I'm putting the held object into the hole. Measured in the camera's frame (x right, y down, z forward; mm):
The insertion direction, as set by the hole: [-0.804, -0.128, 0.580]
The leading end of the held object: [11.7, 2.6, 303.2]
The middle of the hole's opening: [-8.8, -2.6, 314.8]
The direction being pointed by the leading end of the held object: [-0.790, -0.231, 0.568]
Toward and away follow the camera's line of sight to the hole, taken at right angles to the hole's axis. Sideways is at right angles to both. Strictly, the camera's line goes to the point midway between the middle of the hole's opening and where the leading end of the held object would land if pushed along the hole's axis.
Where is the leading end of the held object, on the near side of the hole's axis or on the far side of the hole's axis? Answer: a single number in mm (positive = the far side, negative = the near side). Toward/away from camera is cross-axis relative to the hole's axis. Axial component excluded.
2.8
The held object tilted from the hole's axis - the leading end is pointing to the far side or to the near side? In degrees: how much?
1 degree to the near side
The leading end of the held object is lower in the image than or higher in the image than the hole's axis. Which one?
lower
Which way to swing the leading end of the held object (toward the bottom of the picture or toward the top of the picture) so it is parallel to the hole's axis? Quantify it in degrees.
6 degrees down
